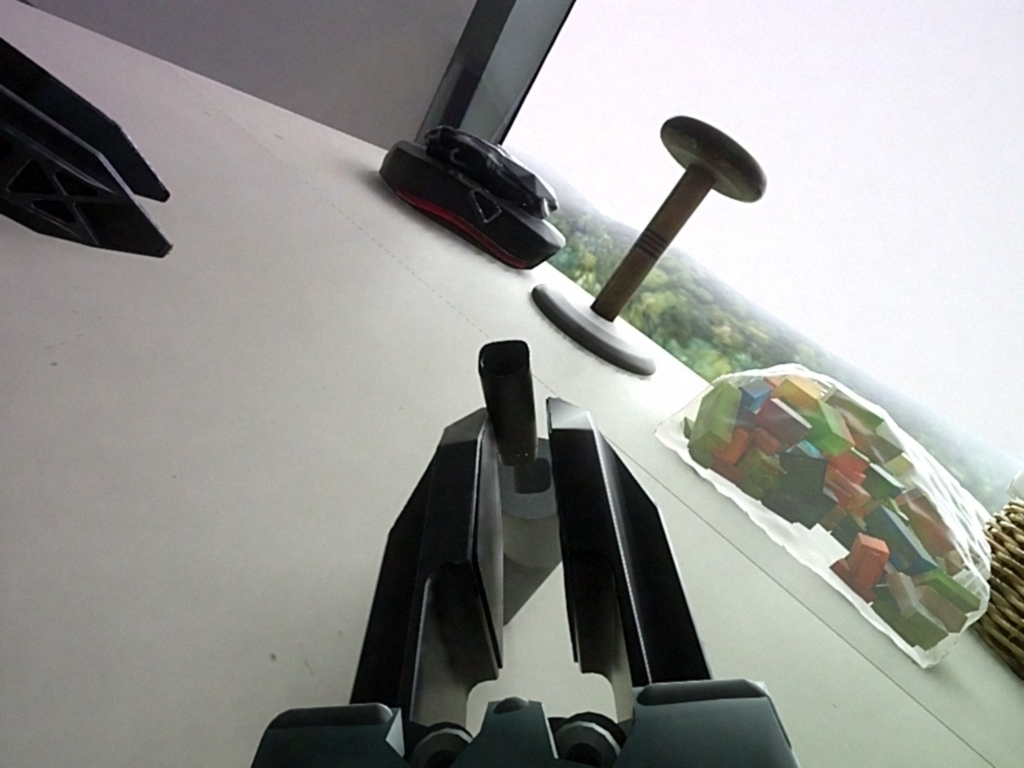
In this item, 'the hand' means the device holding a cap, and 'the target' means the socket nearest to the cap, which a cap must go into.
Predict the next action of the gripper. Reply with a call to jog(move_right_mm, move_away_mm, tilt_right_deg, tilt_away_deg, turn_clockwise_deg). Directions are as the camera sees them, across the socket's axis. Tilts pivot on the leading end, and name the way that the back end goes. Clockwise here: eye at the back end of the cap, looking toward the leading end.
jog(2.7, 2.8, 1, 1, 0)

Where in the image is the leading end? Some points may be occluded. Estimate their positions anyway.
(518, 450)

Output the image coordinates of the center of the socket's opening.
(531, 475)

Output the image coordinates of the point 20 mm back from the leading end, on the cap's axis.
(510, 399)

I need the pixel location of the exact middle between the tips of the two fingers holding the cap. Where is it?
(513, 411)

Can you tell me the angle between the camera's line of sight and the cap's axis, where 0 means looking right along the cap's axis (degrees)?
33

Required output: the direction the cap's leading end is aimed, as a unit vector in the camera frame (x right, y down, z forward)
[0.09, 0.65, 0.75]

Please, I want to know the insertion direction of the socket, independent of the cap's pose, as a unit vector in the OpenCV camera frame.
[0.08, 0.66, 0.74]

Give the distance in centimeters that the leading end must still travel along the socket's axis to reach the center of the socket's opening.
1.72 cm

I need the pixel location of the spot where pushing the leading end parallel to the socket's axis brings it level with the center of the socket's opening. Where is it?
(522, 485)

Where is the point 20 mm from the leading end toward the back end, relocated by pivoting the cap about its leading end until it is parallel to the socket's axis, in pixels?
(511, 398)
